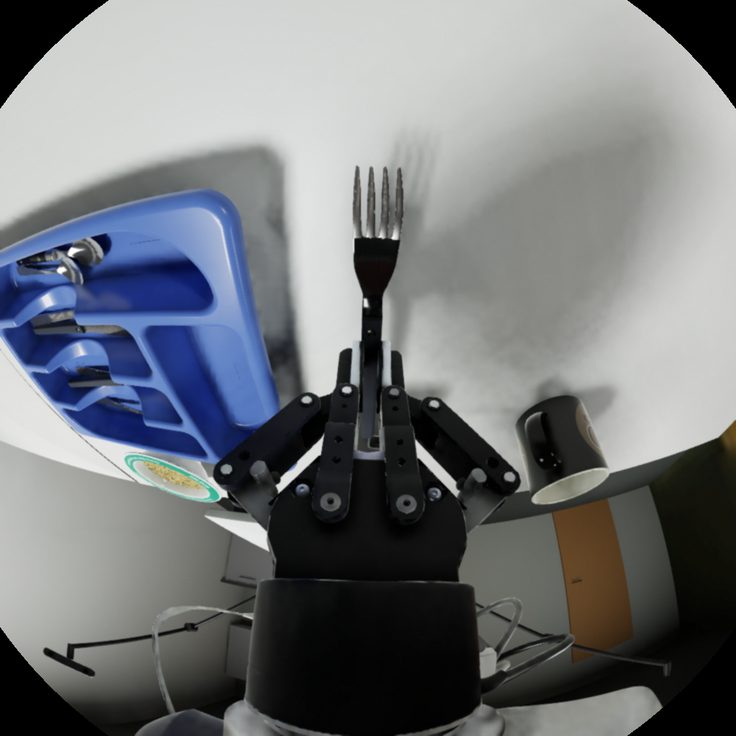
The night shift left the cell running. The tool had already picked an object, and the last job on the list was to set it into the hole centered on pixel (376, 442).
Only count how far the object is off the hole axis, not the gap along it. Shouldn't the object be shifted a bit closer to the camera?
No

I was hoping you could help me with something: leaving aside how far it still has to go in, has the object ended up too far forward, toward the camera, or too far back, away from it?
forward

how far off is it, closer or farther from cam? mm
closer, 1.9 mm

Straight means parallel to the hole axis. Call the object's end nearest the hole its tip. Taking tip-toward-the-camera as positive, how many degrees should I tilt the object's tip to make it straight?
-4 degrees

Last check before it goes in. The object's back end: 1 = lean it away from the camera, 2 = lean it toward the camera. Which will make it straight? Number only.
2

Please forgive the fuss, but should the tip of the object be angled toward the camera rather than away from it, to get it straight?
No

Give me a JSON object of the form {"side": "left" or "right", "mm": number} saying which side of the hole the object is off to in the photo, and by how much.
{"side": "left", "mm": 8.1}
